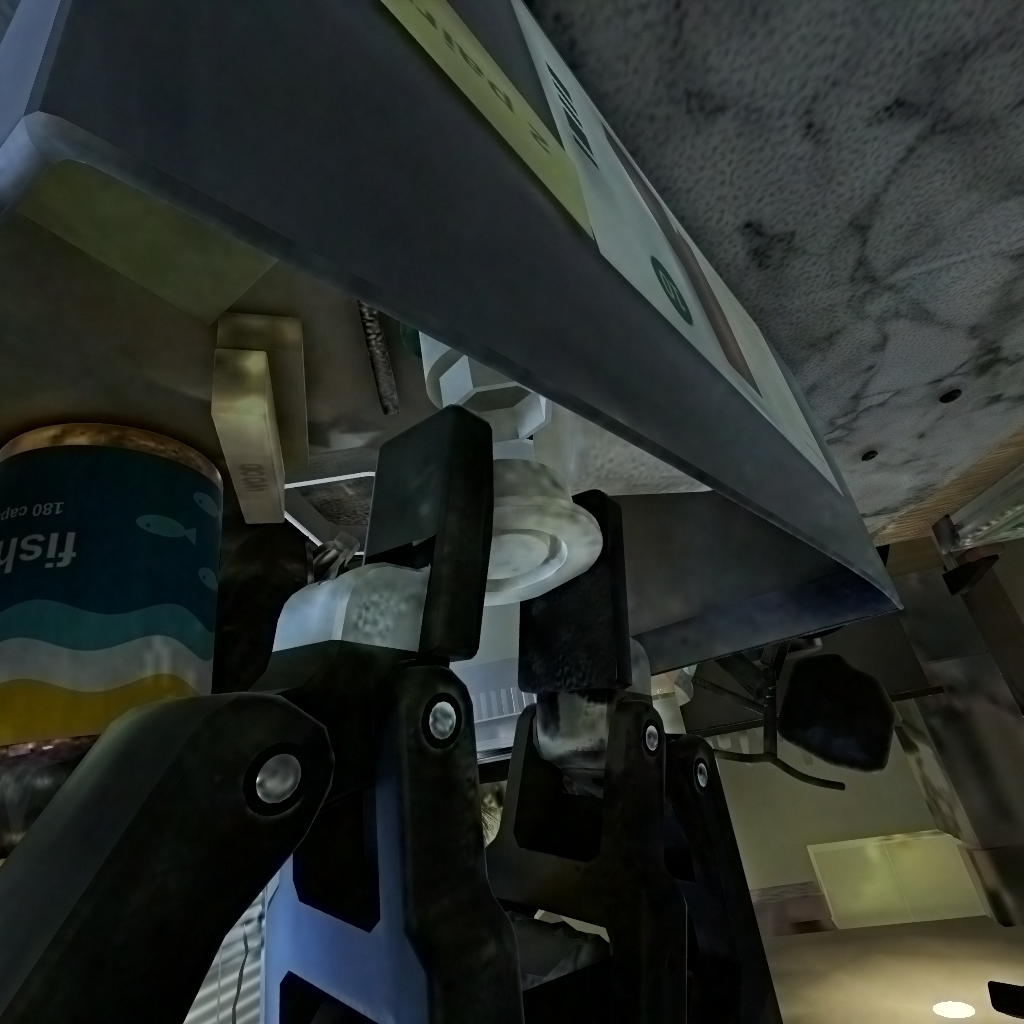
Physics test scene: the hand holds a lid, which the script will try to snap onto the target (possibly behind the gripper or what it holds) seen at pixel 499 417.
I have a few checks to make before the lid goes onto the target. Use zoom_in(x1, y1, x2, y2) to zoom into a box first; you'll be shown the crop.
zoom_in(300, 310, 620, 630)
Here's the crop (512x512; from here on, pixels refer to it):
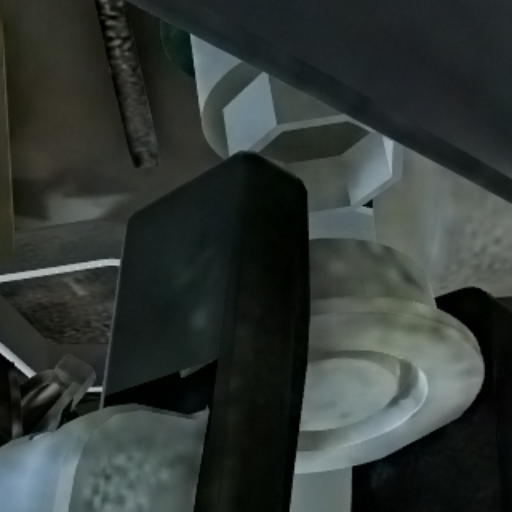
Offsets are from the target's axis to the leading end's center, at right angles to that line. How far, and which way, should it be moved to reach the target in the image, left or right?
4.0 mm right
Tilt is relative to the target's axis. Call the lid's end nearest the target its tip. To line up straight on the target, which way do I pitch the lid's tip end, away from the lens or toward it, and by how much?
Toward the lens, 9°
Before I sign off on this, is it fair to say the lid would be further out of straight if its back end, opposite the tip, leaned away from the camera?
No
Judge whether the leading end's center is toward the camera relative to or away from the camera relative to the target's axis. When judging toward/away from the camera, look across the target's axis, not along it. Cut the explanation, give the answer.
Toward
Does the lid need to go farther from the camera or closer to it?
Farther from the camera, by 0.8 mm.
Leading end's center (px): [312, 314]
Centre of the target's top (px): [319, 171]
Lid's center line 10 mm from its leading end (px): [324, 388]
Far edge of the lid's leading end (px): [324, 373]
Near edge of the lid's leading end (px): [296, 239]
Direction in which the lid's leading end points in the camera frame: [-0.16, -0.82, 0.54]
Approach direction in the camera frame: [-0.17, -0.90, 0.41]
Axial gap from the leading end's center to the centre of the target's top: 19.8 mm
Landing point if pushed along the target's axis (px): [287, 173]
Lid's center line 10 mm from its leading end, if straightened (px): [325, 393]
